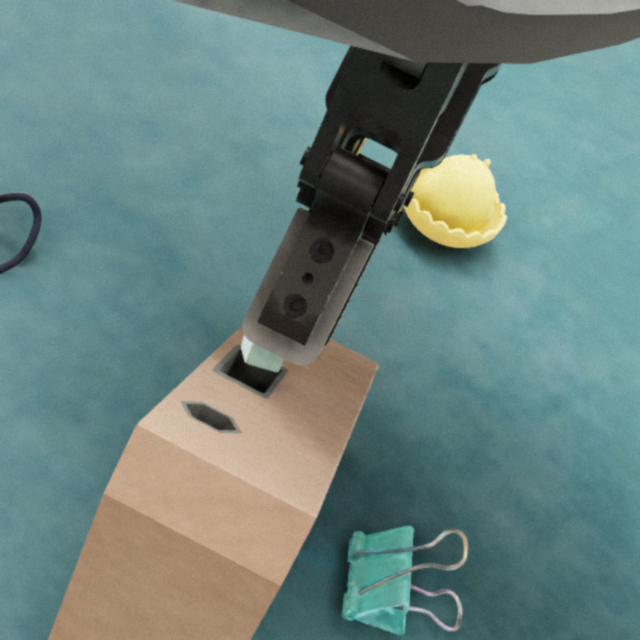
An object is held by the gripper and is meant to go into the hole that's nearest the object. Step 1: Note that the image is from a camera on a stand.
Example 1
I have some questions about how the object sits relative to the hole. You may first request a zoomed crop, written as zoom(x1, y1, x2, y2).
zoom(200, 310, 310, 420)
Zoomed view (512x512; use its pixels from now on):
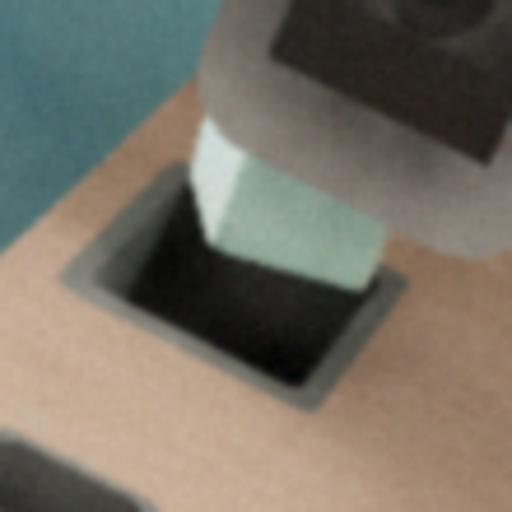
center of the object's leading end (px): (275, 229)
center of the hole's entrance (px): (240, 280)
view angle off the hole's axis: 74°
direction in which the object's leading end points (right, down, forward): [-0.30, 0.95, 0.14]
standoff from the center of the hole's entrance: 3.8 mm
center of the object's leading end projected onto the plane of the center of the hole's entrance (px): (248, 284)
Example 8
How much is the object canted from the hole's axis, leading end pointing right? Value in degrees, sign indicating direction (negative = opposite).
+9
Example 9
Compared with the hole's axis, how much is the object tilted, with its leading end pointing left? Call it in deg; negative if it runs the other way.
-9
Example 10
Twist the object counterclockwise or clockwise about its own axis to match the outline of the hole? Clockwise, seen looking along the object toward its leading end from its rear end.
clockwise
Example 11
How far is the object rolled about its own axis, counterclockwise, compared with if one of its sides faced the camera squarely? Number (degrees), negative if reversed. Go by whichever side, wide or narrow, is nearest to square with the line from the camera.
+7
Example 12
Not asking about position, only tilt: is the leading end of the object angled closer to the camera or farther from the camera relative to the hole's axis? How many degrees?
closer, 4°
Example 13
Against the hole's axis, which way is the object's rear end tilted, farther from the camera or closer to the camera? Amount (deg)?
farther, 4°
